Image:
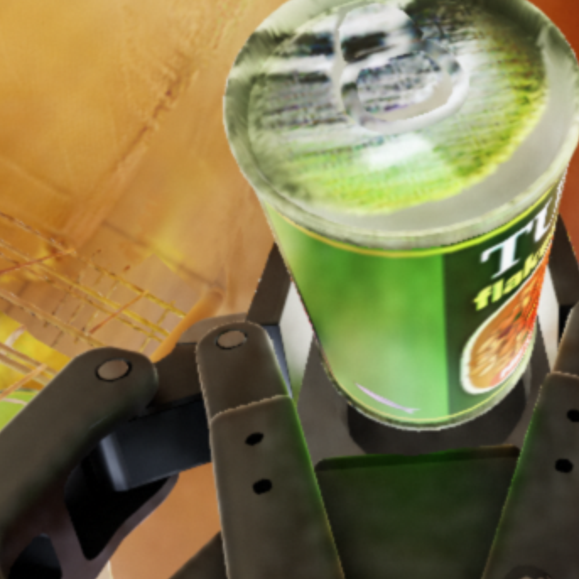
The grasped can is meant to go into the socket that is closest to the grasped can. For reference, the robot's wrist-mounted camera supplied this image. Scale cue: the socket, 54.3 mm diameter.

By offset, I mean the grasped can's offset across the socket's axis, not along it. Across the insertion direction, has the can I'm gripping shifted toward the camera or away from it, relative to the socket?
It has shifted away from the camera.
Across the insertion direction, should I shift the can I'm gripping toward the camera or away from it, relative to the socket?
I should shift it toward the camera.
